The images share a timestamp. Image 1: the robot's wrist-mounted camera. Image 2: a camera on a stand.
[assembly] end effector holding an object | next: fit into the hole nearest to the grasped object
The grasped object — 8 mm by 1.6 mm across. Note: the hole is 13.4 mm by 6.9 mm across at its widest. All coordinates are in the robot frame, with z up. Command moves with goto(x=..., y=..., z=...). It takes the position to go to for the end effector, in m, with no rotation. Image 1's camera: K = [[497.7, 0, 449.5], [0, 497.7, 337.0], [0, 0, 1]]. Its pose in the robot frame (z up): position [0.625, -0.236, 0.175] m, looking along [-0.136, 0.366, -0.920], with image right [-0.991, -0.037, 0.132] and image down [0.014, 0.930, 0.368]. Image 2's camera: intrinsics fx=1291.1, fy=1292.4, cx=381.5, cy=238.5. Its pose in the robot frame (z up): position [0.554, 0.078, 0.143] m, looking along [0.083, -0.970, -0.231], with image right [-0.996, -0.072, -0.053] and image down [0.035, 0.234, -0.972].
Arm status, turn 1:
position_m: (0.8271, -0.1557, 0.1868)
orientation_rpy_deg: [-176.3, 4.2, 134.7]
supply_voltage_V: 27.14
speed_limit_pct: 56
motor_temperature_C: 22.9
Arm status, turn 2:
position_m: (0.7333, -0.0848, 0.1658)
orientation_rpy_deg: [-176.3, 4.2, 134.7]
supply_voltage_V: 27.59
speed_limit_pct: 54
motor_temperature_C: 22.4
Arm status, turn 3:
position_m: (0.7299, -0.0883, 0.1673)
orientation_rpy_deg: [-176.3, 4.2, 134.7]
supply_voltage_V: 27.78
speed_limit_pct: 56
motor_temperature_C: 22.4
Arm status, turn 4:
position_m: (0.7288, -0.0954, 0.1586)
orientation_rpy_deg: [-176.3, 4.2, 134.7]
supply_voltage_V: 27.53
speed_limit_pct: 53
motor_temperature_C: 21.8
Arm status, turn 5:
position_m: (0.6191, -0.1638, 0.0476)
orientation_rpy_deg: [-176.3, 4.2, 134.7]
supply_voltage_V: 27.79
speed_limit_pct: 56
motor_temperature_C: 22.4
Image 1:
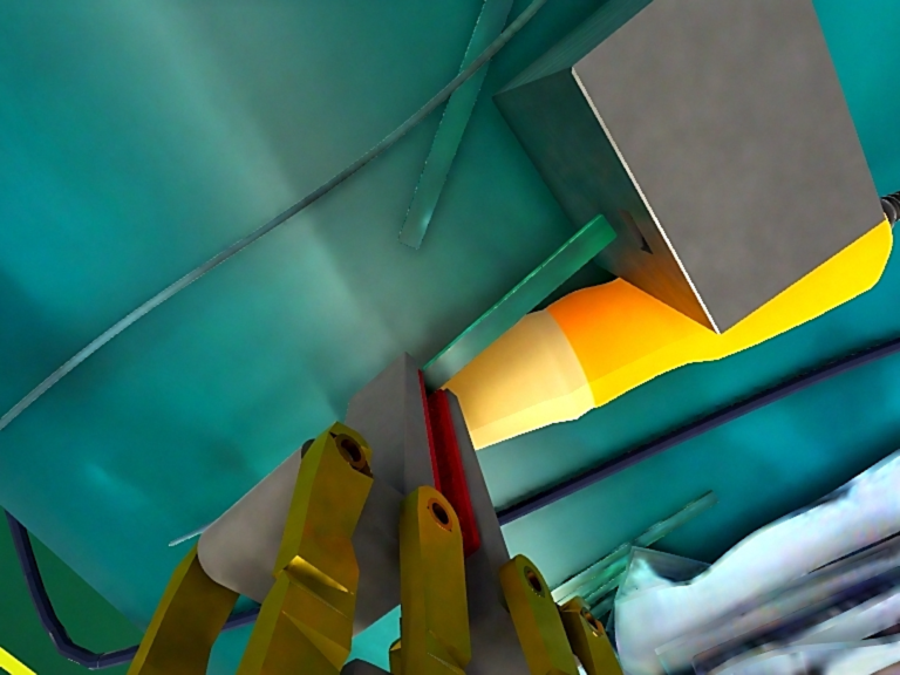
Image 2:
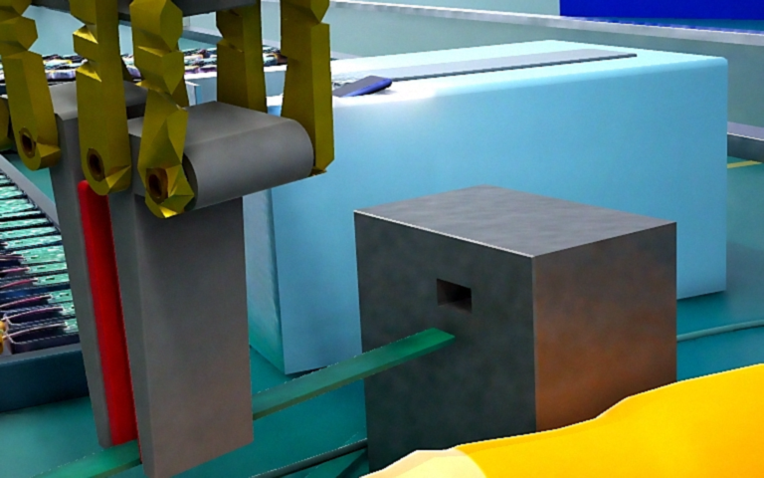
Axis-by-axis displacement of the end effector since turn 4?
(-0.1097, -0.0684, -0.1110)

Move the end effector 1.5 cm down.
goto(x=0.6191, y=-0.1638, z=0.0326)

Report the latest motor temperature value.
22.4 C

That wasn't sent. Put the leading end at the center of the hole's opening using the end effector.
goto(x=0.6165, y=-0.1636, z=0.0569)
